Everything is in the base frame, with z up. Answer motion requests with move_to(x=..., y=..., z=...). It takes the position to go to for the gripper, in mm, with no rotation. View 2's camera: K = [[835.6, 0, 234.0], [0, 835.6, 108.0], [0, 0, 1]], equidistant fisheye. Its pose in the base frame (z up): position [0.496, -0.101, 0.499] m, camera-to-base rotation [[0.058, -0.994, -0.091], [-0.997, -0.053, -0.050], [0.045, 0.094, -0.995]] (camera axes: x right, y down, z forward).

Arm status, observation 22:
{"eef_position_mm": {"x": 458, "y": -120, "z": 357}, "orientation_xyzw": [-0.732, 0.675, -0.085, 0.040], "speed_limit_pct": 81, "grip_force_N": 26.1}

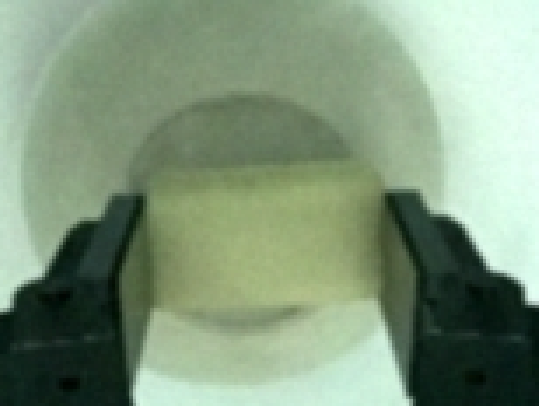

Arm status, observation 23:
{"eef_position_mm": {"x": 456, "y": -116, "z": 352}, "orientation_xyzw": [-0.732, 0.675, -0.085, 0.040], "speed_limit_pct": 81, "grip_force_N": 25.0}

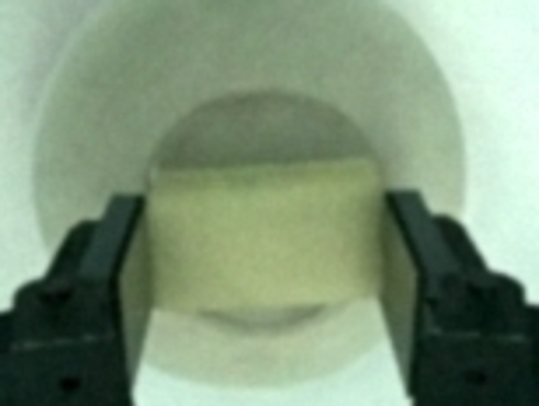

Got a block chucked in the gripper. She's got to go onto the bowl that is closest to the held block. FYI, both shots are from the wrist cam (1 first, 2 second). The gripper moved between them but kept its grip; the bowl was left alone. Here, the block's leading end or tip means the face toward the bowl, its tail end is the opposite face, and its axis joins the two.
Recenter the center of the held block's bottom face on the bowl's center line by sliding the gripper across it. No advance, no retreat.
move_to(x=456, y=-116, z=352)
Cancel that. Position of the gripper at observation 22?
{"x": 458, "y": -120, "z": 357}
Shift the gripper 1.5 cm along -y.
move_to(x=456, y=-131, z=352)
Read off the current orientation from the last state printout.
[-0.732, 0.675, -0.085, 0.040]
